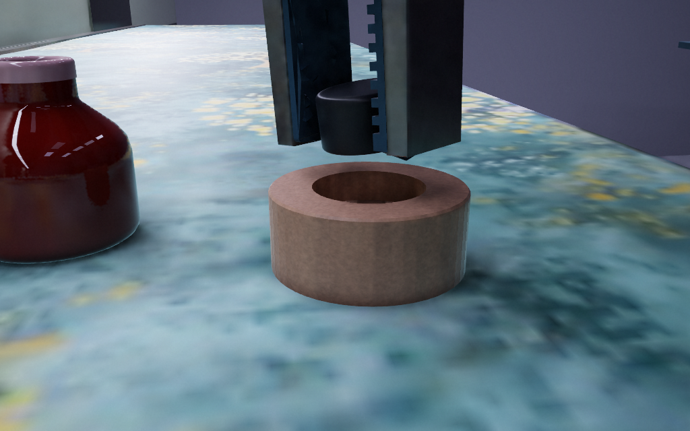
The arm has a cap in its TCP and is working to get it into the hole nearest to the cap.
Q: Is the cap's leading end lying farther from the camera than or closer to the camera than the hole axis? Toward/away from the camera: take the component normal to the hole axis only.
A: farther
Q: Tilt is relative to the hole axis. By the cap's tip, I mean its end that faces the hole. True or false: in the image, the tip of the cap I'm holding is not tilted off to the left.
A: True
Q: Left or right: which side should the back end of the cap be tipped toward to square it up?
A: Right
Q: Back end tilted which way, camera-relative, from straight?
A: Toward the camera.
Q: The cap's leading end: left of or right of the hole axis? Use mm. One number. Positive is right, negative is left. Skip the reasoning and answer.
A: 0.5
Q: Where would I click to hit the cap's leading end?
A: (371, 140)
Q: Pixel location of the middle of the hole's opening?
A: (368, 185)
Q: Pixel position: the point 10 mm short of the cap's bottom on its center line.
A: (365, 102)
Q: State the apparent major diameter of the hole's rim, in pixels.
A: 114 px
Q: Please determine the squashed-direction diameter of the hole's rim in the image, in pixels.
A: 33 px
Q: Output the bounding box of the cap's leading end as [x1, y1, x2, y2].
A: [322, 126, 420, 156]
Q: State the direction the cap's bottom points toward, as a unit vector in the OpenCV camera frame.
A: [0.15, 0.92, 0.37]
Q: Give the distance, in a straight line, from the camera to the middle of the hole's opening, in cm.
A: 15.3 cm
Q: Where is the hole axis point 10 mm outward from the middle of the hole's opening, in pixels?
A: (369, 147)
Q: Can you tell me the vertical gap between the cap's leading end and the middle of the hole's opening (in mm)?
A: 10.2 mm
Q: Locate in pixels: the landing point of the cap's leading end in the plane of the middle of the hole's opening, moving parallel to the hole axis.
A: (370, 177)
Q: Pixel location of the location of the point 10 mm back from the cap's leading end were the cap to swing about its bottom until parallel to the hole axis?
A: (371, 101)
